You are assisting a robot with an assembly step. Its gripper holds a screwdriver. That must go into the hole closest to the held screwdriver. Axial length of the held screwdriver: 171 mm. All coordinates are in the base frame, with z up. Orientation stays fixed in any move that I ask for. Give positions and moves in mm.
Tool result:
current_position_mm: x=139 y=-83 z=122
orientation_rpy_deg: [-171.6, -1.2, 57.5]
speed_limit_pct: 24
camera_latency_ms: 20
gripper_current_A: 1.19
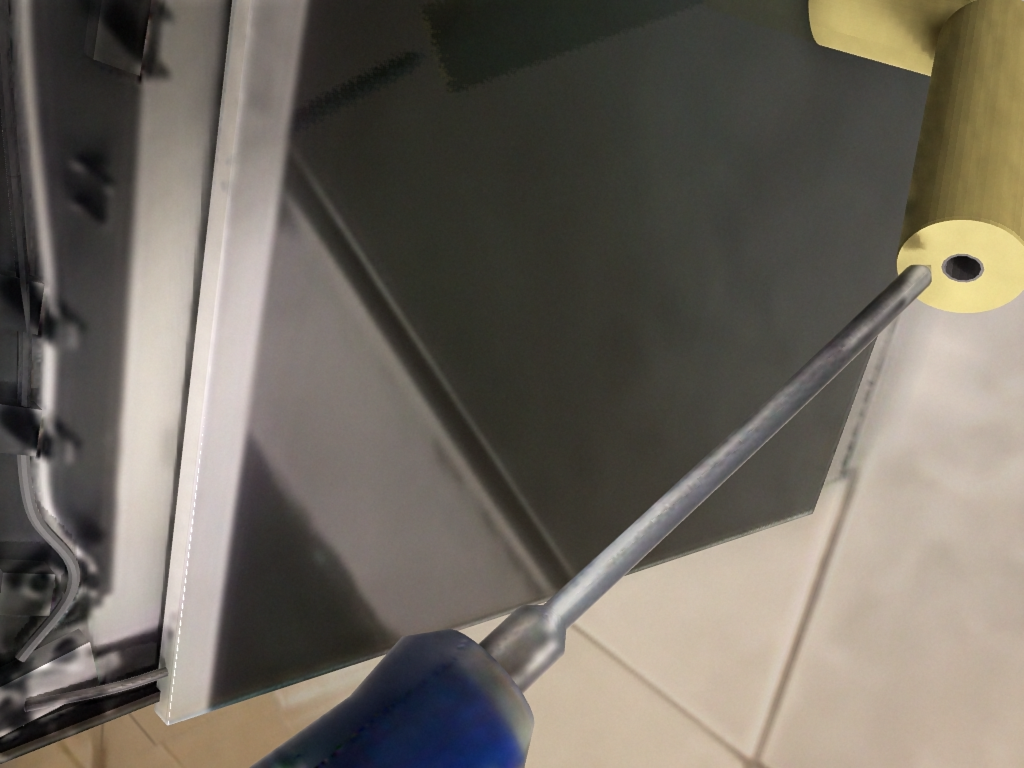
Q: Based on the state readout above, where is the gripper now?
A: x=139 y=-83 z=122

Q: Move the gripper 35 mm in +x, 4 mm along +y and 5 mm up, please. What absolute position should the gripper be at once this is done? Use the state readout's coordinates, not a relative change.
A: x=174 y=-79 z=127
